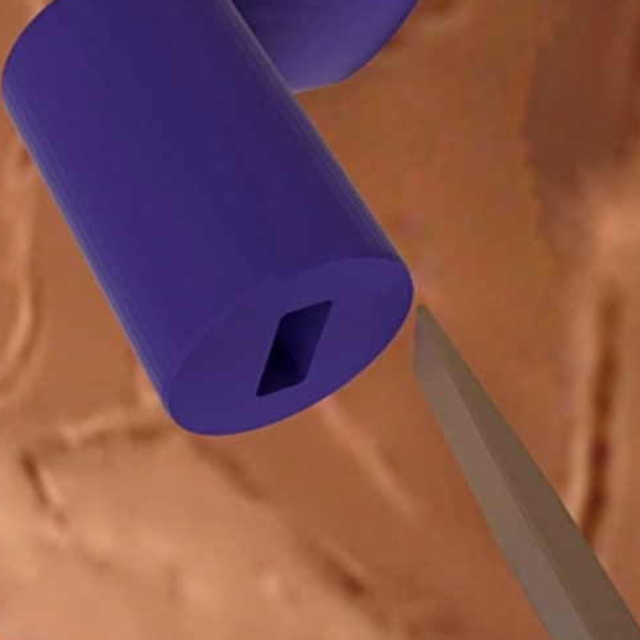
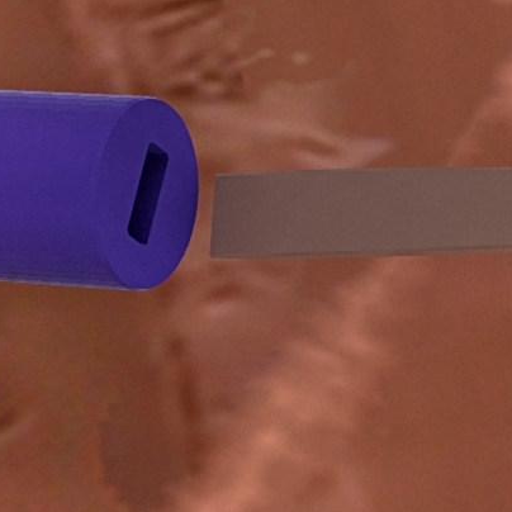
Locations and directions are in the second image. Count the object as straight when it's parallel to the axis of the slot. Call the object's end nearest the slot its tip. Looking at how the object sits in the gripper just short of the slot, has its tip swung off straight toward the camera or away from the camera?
Its tip has swung 3.0° away from the camera.
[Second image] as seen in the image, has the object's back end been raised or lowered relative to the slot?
it's been raised.
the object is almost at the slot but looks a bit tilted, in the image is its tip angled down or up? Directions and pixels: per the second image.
its tip is angled down.
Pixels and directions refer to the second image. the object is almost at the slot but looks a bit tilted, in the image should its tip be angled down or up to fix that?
its tip should be angled up.
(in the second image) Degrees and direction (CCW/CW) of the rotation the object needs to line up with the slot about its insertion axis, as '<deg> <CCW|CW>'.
12.8 CW
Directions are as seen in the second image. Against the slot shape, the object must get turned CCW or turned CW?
CW
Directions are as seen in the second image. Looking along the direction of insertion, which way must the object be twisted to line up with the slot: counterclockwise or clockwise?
clockwise
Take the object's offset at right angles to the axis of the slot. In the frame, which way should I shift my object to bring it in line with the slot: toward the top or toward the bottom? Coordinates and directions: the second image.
top
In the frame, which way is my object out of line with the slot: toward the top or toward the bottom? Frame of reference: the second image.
bottom
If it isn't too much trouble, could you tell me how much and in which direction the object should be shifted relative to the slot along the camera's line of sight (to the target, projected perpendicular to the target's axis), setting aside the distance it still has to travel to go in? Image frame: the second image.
7.6 mm toward the camera
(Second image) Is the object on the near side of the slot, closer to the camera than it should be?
No
